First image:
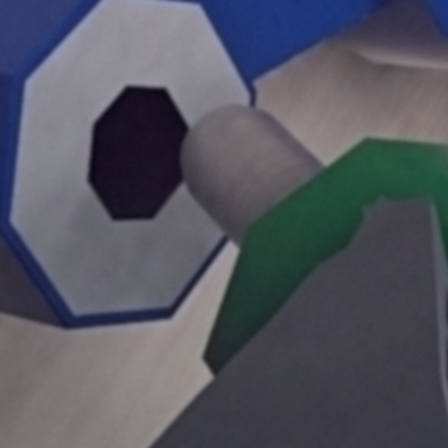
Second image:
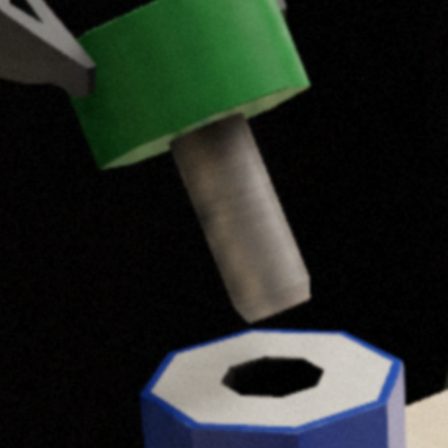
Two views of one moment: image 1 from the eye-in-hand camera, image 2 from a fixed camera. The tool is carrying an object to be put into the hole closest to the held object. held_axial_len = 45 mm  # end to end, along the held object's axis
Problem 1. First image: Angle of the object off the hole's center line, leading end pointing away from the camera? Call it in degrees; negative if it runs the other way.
13

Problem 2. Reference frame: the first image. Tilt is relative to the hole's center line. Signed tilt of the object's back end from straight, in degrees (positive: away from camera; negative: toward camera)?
-13°

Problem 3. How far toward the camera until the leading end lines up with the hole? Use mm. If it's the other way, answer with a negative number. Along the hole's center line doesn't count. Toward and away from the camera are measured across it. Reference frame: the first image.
1.1

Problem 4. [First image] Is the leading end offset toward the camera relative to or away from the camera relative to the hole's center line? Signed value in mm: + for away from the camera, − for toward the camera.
1.1

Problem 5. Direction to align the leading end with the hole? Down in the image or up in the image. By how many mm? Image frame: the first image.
down, 2.0 mm
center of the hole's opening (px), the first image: (139, 153)
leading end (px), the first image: (221, 144)
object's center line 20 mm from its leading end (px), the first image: (318, 245)
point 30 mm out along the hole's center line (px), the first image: (357, 184)
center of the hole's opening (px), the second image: (272, 376)
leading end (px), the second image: (279, 311)
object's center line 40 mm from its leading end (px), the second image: (173, 49)
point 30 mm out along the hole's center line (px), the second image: (259, 179)
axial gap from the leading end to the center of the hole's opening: 10.8 mm
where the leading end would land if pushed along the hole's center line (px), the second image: (283, 380)
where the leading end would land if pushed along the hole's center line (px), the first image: (149, 135)
